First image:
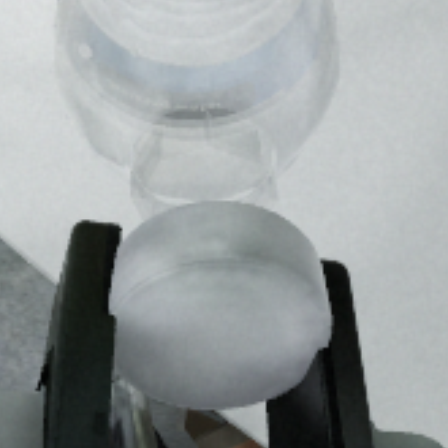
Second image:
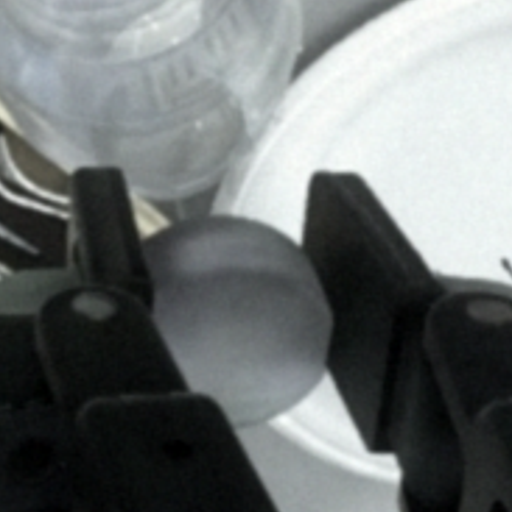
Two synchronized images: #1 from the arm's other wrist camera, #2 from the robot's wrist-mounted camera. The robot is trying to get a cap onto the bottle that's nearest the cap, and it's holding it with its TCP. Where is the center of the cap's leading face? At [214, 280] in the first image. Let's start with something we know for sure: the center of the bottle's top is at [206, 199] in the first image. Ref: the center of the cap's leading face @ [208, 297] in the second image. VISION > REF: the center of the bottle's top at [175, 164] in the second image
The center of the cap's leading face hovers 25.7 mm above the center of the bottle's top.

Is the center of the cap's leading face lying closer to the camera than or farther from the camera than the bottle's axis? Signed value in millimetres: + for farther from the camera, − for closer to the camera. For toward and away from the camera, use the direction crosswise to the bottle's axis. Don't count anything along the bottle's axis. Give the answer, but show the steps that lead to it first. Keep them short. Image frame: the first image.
The first image: leading end at [214, 280], bottle at [206, 199]
The second image: leading end at [208, 297], bottle at [175, 164]
Let g be the gap along the axis, d the offset away from the first image's camera, and s the offset to the right in the first image
s ≈ 0.5 mm
In the first image it looks 11.4 mm out along the axis: 0.63 g + 0.78 d = 11.4
In the second image it looks 19.2 mm out along the axis: 0.55 g - 0.84 d - 0.02 s = 19.2
Solving: g = 25.6 mm, d = -6.1 mm
Answer: -6.1
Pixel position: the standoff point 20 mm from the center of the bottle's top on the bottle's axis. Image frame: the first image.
[211, 283]
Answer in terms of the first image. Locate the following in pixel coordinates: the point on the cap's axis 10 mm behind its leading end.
[217, 332]
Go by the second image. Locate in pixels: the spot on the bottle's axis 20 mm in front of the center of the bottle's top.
[196, 238]
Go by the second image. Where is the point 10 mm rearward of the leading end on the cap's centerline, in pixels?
[222, 344]
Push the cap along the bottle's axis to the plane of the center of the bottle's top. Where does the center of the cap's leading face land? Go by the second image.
[180, 196]
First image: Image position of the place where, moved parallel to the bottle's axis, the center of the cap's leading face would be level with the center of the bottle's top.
[207, 169]
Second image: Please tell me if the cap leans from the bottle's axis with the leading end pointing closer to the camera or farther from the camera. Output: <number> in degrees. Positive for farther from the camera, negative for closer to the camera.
-1
